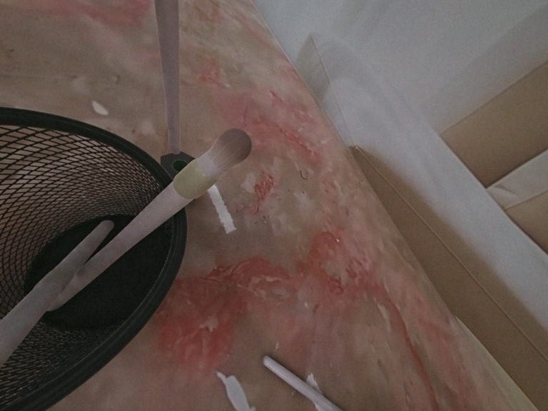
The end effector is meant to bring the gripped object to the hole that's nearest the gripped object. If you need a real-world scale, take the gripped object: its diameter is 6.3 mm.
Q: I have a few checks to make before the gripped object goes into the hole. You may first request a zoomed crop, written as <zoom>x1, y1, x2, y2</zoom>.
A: <zoom>130, 80, 230, 180</zoom>
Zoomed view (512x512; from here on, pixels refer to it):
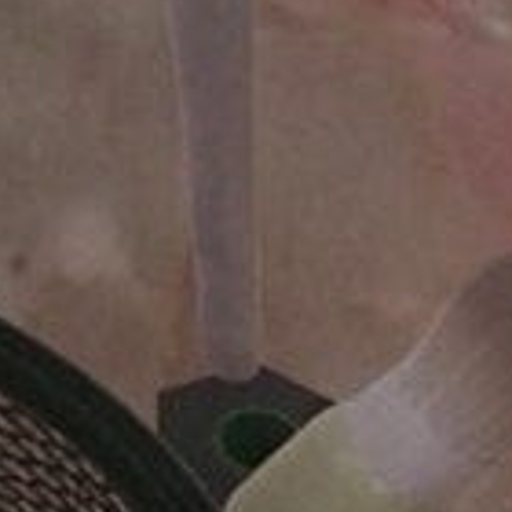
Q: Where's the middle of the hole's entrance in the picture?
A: (261, 441)
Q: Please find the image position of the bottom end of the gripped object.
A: (233, 370)
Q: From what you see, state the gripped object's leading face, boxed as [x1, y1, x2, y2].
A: [208, 353, 257, 388]
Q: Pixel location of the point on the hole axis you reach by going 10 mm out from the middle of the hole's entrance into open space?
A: (261, 400)
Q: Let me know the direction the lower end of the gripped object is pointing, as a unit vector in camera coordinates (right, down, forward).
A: [-0.45, 0.37, 0.81]
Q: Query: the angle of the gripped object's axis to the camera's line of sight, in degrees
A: 37
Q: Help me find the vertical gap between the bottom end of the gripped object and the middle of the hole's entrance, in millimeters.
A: 19
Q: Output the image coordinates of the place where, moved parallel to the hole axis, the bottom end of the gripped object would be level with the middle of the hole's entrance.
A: (236, 455)
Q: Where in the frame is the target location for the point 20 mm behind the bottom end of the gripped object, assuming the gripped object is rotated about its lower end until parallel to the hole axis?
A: (228, 252)
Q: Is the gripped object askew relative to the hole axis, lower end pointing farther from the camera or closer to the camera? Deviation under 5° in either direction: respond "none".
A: none
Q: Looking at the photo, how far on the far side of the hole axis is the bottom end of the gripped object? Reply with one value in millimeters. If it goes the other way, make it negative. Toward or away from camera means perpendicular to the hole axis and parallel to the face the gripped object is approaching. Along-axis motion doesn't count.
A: -3
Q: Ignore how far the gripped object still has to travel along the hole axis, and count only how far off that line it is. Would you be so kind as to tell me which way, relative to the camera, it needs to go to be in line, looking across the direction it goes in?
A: Away from the camera
